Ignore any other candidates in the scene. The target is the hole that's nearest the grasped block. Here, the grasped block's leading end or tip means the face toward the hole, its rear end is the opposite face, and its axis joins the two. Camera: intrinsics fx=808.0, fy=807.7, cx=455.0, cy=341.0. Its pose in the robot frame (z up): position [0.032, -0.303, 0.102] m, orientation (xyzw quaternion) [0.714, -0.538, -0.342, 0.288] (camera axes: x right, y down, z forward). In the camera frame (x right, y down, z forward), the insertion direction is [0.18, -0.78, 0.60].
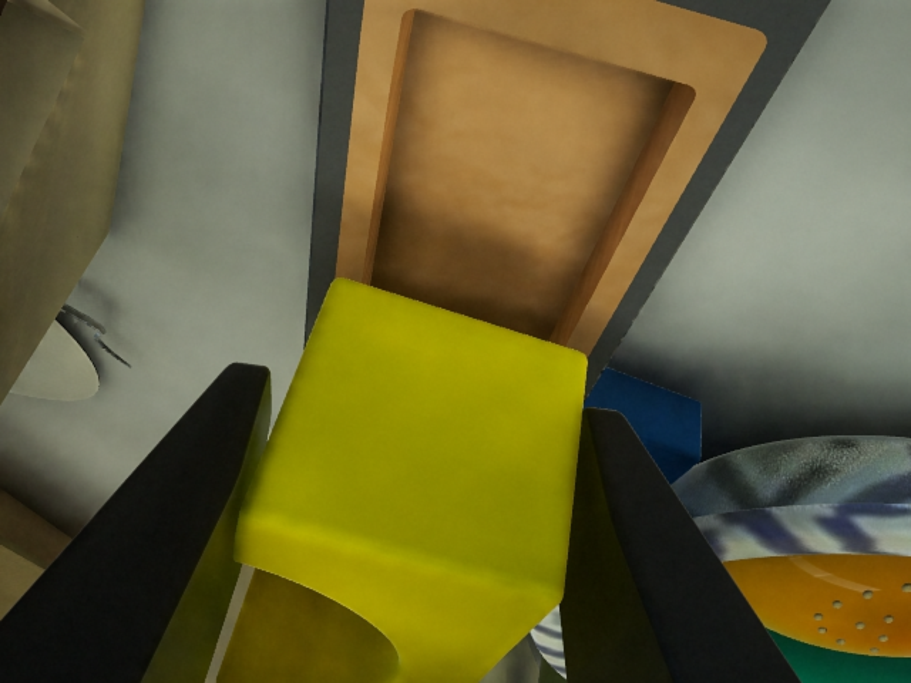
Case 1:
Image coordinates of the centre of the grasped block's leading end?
(403, 450)
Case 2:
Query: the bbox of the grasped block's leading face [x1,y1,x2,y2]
[275, 269, 591, 566]
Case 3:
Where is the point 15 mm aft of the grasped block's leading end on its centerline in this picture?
(380, 549)
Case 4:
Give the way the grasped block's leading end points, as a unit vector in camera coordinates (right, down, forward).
[0.16, -0.74, 0.66]
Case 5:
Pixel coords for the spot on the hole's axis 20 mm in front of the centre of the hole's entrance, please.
(461, 363)
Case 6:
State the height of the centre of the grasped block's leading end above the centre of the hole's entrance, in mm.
23.5
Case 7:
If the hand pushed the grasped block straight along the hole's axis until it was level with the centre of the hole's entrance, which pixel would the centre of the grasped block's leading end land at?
(436, 320)
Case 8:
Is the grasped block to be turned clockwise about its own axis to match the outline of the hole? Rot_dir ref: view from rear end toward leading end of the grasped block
no
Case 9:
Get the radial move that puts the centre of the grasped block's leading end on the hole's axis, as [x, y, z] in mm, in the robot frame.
[18.6, -3.9, 0.0]
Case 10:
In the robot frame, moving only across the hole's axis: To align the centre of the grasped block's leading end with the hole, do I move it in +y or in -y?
-y
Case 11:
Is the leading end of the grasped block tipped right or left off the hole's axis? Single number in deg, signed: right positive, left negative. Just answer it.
-1
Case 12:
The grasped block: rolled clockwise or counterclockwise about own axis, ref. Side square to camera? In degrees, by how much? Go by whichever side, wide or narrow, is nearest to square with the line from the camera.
6° clockwise
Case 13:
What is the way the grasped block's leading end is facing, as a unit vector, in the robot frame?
[-0.07, 0.01, -1.00]
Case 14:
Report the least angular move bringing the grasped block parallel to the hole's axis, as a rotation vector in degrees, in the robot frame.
[0, -4, 0]
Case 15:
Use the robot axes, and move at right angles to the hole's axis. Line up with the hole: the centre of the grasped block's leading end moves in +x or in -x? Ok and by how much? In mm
18.6 mm +x
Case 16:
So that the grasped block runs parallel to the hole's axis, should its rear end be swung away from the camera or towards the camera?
away
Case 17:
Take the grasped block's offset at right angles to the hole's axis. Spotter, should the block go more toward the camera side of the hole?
Yes
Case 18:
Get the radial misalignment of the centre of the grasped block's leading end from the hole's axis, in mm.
19.0
